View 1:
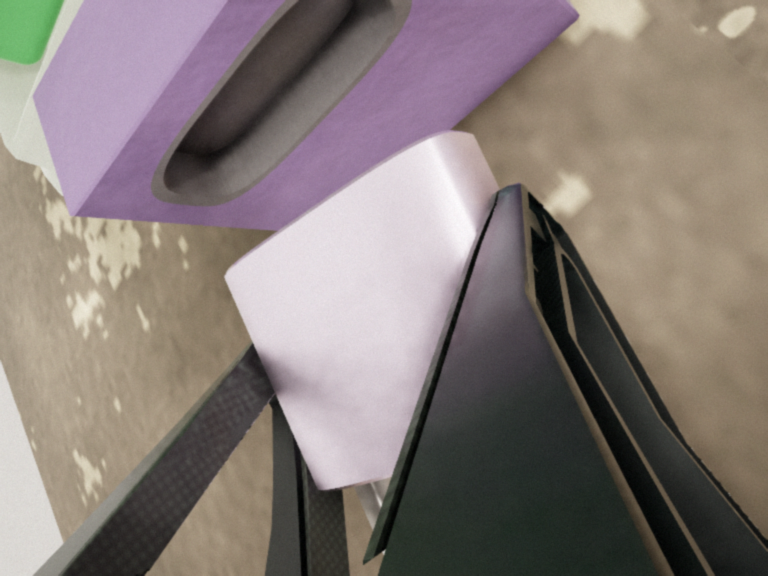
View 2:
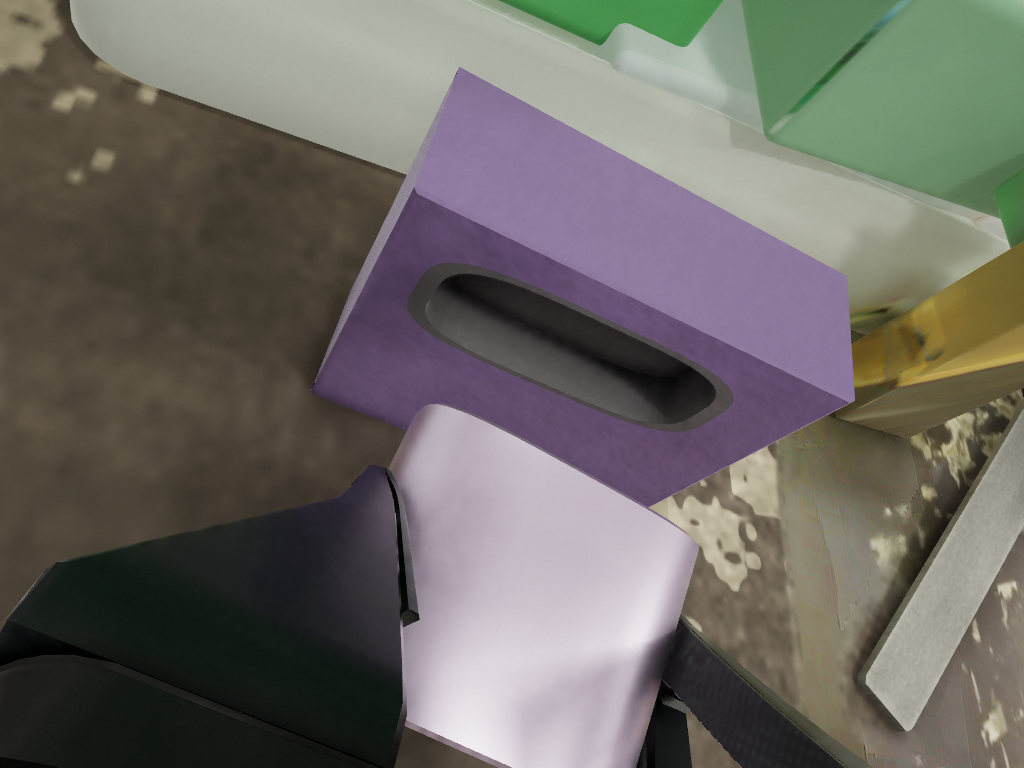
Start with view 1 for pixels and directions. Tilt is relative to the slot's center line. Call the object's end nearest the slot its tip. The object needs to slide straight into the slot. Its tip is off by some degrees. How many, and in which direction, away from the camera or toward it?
12.1 degrees, toward the camera.

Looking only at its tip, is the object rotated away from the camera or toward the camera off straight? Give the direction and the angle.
Toward the camera, 12.1°

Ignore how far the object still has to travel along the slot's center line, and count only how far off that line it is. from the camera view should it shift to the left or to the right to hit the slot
to the left

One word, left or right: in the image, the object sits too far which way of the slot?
right
